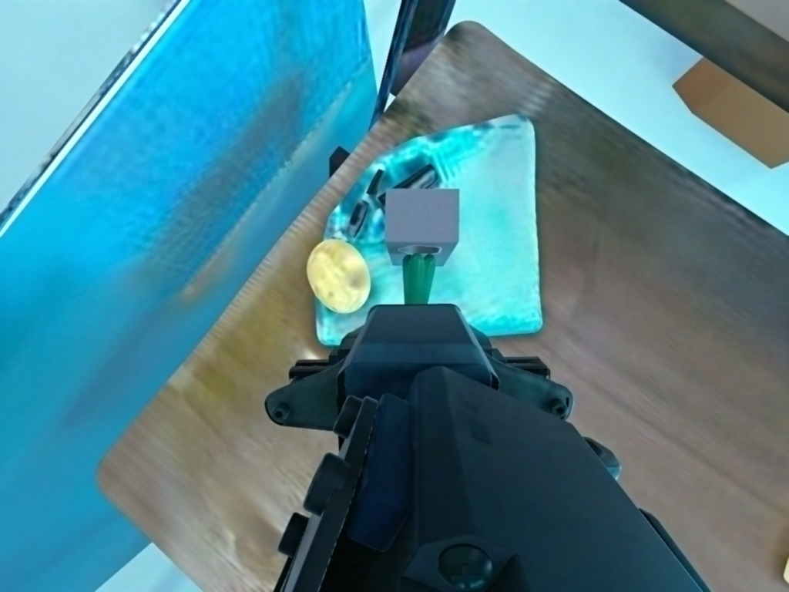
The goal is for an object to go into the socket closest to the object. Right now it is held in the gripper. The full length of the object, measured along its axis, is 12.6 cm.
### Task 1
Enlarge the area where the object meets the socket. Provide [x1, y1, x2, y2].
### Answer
[370, 210, 470, 310]
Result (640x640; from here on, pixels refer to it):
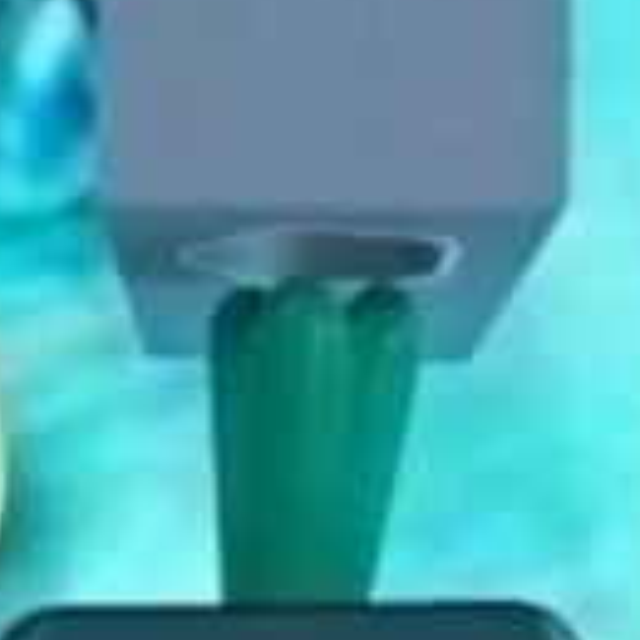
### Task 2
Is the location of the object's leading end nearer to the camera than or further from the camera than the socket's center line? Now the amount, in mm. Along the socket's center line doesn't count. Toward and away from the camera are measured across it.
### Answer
nearer, 2.7 mm
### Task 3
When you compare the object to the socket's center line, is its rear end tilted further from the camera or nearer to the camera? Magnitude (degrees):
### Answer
0°
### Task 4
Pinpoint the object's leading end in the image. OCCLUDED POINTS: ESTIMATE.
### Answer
(322, 286)
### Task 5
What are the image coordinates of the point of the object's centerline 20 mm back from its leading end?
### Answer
(311, 531)
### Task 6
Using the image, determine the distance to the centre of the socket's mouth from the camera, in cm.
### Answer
16.9 cm
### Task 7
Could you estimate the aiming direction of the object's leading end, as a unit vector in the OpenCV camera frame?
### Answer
[0.05, -1.00, 0.07]
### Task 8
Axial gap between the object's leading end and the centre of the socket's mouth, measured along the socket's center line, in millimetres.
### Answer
2.8 mm
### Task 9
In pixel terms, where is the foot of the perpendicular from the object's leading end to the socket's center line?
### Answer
(324, 292)
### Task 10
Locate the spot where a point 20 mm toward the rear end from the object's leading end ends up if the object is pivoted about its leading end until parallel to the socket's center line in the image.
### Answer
(317, 532)
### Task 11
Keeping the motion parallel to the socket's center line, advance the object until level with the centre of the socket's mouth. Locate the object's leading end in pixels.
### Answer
(323, 252)
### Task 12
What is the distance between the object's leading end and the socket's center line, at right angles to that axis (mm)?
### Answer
2.7 mm
